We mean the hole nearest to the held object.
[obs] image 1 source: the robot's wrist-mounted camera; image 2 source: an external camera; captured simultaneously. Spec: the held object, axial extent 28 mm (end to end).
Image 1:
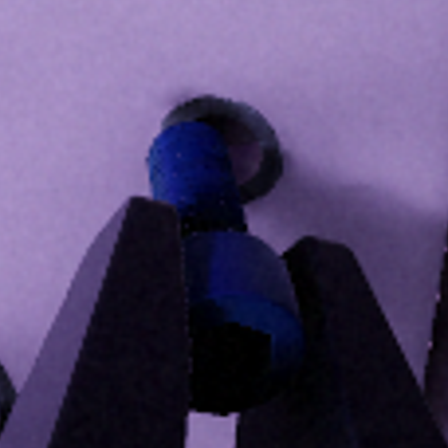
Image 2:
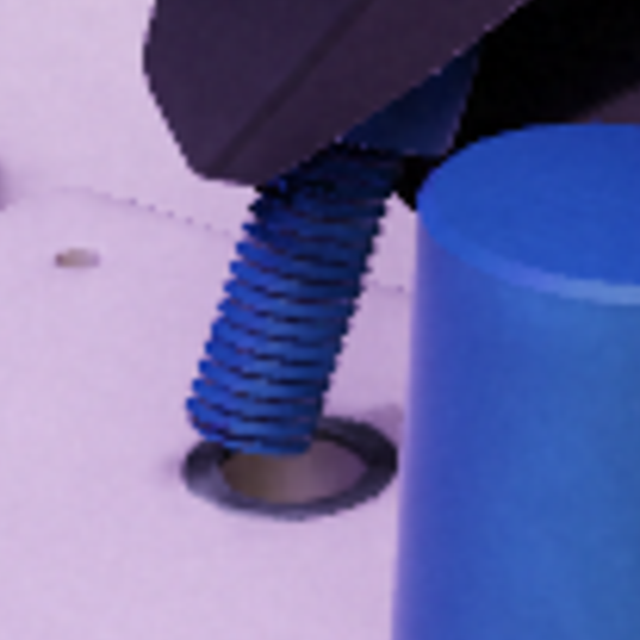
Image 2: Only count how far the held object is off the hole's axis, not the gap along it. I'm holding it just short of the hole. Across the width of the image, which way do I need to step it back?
To the right.
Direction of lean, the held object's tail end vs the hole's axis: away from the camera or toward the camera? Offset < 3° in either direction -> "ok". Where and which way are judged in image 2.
away
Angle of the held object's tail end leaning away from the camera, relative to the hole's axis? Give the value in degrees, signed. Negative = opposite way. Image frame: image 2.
+11
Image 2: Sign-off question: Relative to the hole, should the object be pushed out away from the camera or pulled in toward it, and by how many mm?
Out away from the camera, 1.3 mm
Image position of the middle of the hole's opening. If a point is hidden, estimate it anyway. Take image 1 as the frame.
[218, 153]
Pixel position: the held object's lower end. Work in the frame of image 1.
[187, 152]
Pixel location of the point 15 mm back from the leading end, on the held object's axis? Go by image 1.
[206, 248]
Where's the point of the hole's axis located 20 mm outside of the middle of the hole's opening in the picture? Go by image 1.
[180, 262]
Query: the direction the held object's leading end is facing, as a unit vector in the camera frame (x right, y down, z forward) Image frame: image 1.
[-0.15, -0.46, 0.88]
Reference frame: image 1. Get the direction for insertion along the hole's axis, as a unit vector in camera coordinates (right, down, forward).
[0.15, -0.36, 0.92]
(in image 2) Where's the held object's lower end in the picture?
[247, 430]
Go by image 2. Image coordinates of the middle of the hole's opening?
[293, 464]
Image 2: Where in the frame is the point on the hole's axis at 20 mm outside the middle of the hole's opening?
[306, 176]
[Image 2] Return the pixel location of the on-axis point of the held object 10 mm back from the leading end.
[296, 278]
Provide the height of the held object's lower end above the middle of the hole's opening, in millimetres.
3.3
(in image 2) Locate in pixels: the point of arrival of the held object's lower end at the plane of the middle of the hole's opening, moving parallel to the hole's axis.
[245, 476]
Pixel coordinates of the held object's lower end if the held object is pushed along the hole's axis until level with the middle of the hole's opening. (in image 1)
[193, 137]
